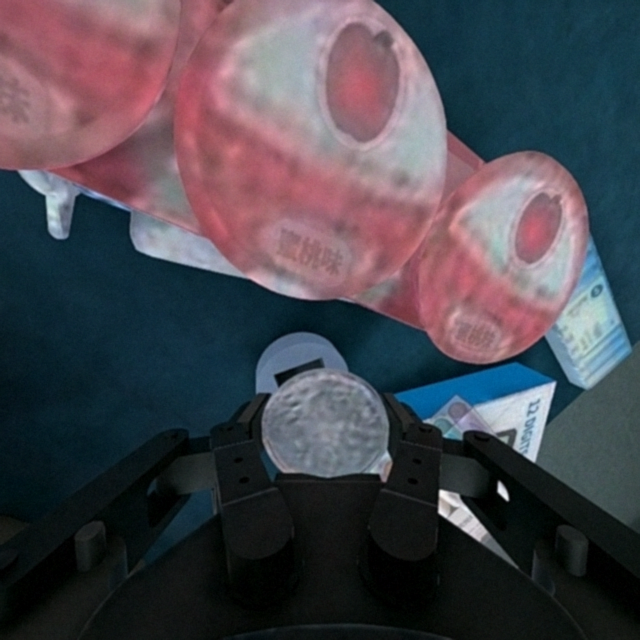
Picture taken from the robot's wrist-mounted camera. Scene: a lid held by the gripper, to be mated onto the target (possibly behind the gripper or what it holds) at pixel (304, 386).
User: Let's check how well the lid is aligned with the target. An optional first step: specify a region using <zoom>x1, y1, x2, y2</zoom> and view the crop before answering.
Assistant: <zoom>200, 290, 400, 490</zoom>
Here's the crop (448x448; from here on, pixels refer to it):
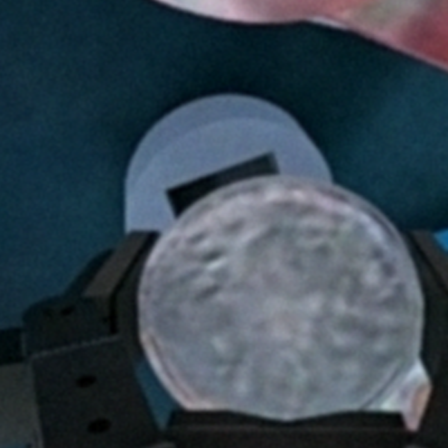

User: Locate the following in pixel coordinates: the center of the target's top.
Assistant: (234, 216)

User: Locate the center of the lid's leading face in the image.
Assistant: (279, 303)

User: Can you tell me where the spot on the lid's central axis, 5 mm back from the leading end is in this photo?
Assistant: (279, 317)

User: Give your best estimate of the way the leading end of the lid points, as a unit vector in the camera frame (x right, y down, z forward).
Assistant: [0.00, -0.21, 0.98]

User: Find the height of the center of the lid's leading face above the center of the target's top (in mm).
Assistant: 37.4

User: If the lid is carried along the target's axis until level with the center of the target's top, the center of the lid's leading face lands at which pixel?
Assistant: (244, 213)

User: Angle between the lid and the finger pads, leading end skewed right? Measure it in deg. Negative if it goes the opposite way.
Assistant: 0

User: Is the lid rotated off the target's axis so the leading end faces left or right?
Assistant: Right

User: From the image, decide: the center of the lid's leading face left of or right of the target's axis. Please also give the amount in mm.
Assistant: 2.8 mm right

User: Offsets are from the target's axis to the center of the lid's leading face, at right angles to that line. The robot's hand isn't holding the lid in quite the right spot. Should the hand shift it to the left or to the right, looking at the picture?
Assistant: It should shift it to the left.

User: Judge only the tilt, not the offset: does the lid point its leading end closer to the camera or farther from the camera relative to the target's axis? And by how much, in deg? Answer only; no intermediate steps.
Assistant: 10° farther

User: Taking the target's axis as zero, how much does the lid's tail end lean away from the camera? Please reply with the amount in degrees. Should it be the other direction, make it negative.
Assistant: -10

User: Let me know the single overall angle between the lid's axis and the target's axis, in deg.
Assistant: 16
